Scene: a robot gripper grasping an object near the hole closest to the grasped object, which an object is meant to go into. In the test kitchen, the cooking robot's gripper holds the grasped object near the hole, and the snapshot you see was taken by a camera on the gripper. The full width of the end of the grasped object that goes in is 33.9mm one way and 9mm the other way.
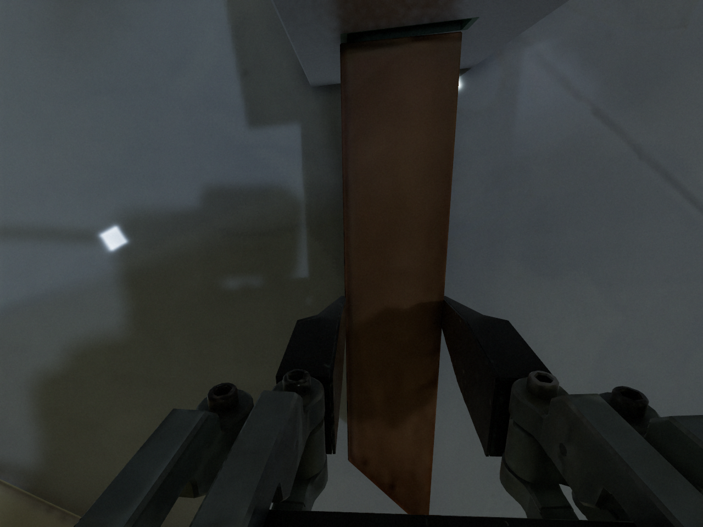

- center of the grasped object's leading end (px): [400, 38]
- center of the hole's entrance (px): [406, 31]
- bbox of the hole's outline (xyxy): [346, 18, 472, 43]
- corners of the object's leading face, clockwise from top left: [339, 37], [462, 30], [458, 39], [344, 46]
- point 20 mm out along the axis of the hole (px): [411, 106]
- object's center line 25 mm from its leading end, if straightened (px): [406, 130]
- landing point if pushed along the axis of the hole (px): [399, 32]
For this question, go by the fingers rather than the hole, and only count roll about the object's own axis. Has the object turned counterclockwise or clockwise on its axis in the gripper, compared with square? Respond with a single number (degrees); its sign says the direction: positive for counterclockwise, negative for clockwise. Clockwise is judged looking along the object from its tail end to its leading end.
6
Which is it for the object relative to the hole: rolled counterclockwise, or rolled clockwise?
counterclockwise
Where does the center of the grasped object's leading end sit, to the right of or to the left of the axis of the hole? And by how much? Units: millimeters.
left, 2.0 mm
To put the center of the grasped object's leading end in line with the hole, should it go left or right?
right
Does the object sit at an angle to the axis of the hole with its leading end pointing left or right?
right
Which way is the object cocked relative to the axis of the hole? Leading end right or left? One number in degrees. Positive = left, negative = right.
-6
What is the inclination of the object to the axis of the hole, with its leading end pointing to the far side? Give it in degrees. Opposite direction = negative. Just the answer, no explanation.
0
